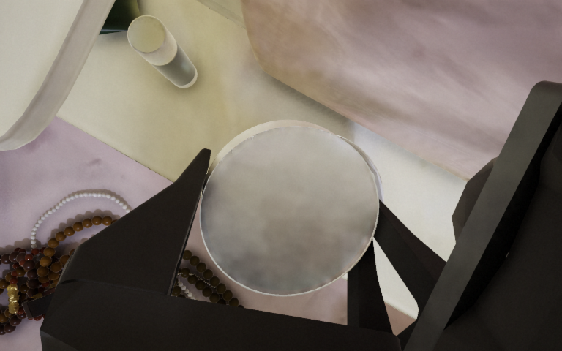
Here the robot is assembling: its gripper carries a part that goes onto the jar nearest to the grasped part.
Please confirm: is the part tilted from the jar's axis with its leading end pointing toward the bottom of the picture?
no
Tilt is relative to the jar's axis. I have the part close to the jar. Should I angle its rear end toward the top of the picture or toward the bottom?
Top
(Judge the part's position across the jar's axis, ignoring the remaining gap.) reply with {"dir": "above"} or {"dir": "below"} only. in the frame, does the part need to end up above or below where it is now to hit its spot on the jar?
{"dir": "below"}
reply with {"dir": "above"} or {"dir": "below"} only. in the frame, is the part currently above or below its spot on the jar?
{"dir": "above"}
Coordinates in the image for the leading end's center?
(285, 201)
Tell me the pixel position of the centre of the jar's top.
(320, 202)
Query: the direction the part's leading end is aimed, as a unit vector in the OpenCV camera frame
[-0.15, -0.26, 0.95]
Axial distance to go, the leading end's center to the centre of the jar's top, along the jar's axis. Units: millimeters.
Unclear when looking along the axis: about 17 to 35 mm. A look from the side would help.
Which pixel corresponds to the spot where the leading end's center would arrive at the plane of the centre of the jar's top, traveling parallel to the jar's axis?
(282, 196)
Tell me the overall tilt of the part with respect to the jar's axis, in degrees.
15.1
